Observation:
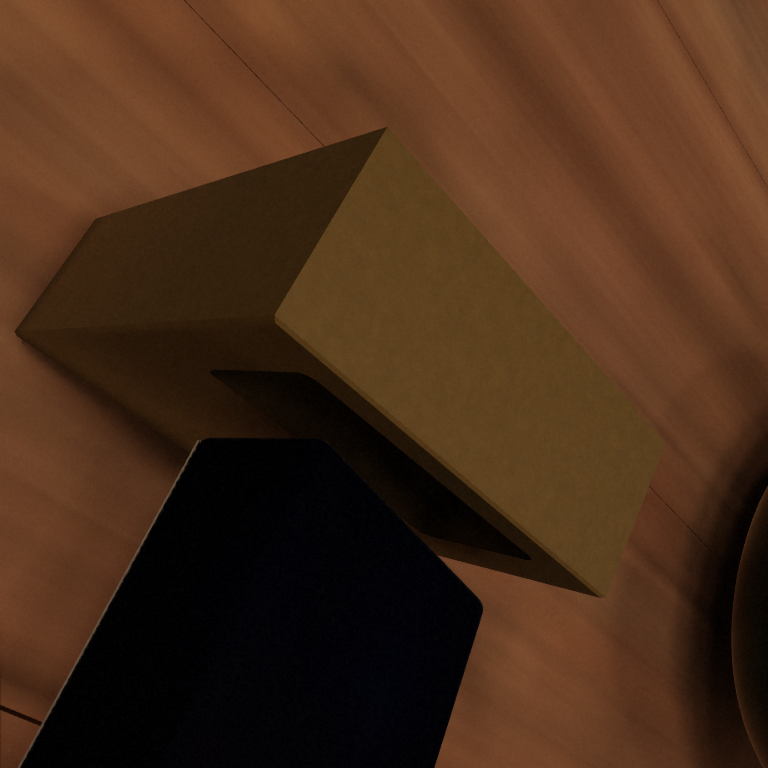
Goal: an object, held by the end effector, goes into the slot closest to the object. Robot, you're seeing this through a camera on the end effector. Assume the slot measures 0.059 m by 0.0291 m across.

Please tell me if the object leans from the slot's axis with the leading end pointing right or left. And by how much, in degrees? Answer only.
Left, 4 deg

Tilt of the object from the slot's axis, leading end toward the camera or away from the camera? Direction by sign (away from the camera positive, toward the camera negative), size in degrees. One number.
9

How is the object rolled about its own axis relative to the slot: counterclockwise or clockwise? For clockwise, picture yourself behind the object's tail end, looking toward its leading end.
Clockwise

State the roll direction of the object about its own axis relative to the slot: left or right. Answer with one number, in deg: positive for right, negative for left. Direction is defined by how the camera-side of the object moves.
9

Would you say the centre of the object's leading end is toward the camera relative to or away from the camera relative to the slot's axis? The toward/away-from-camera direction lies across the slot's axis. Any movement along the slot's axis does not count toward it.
Away

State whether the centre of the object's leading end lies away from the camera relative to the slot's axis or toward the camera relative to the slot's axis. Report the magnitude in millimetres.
Away, 10.6 mm
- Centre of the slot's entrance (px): x=376, y=469
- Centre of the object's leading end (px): x=355, y=521
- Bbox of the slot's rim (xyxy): [204, 369, 536, 562]
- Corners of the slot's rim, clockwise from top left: x=204, y=369, x=306, y=372, x=536, y=562, x=424, y=535
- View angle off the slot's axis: 76 deg
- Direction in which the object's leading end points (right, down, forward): [0.35, -0.80, 0.48]
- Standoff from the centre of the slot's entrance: 7.5 mm
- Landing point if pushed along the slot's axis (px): x=374, y=484
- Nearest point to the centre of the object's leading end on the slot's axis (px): x=356, y=508
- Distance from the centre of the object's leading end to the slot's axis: 10.6 mm
